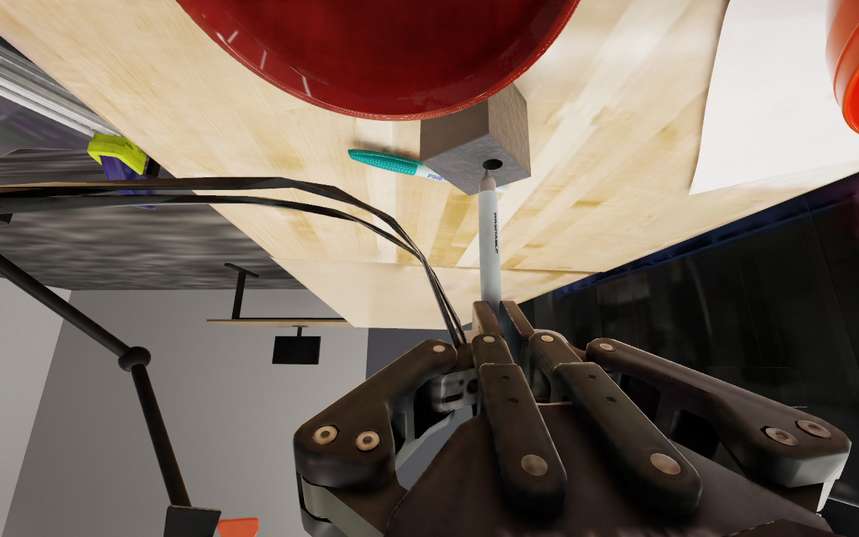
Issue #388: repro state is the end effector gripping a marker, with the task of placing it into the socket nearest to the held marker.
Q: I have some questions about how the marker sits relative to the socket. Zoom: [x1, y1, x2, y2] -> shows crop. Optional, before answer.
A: [440, 140, 560, 260]
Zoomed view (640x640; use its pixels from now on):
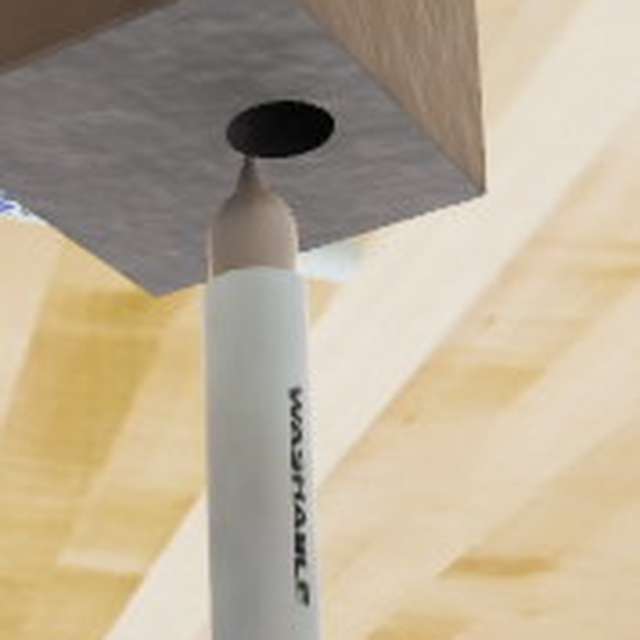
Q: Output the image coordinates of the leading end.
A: x=248, y=157
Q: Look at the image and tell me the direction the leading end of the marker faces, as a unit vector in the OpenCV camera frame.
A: [0.01, -0.97, 0.23]
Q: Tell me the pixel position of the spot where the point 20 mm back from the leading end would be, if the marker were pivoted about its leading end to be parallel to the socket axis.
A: x=253, y=338
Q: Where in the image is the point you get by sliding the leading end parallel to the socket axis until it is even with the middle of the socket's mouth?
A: x=248, y=122
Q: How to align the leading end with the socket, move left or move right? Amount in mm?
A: 3.2 mm right
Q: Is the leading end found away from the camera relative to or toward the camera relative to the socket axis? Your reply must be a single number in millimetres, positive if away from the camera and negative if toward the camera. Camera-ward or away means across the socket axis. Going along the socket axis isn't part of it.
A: -2.0
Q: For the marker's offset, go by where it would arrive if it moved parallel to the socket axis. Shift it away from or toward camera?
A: Away
